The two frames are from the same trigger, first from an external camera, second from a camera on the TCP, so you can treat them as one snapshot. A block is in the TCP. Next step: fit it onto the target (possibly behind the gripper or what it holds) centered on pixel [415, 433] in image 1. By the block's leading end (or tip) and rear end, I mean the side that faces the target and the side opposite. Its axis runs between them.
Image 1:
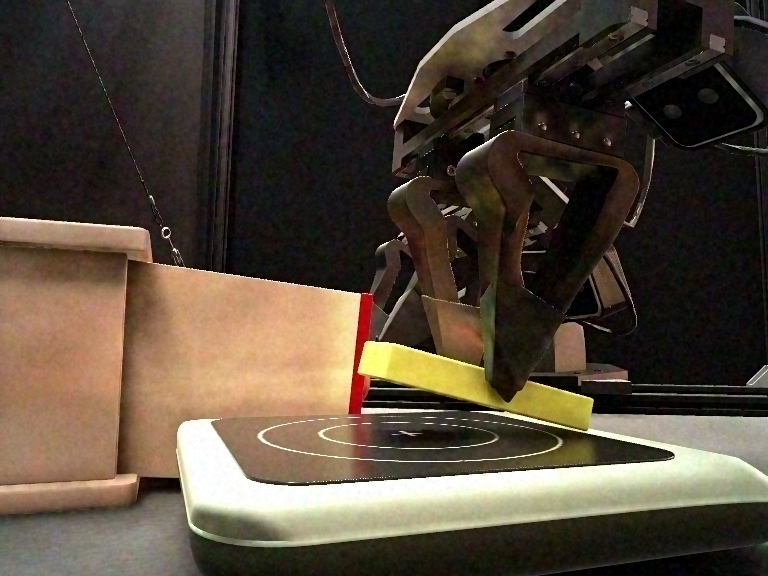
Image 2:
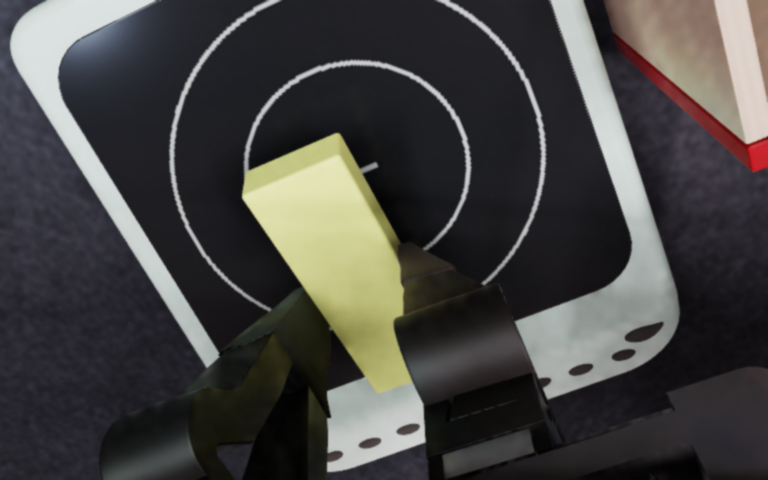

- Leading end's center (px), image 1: (472, 403)
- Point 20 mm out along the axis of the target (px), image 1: (415, 374)
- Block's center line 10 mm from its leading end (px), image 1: (479, 374)
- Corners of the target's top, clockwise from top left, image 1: (185, 417), (496, 408), (750, 456), (213, 494)
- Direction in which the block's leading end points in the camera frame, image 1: [-0.24, 0.96, -0.15]
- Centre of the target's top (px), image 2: (361, 181)
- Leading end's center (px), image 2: (359, 262)
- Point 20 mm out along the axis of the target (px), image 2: (358, 208)
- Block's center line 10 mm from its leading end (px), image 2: (360, 286)
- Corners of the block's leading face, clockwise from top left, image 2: (244, 171), (339, 130), (454, 338), (374, 366)
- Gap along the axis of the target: 10.7 mm
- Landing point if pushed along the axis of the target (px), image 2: (360, 246)
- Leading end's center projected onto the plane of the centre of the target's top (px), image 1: (473, 434)
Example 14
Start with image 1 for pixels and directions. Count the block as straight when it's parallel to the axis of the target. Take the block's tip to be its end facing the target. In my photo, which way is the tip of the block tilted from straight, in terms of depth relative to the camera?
Toward the camera
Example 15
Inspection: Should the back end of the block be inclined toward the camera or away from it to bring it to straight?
The back end should be inclined 5° toward the camera.
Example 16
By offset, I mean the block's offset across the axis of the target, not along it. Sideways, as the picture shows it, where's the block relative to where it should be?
Too far right
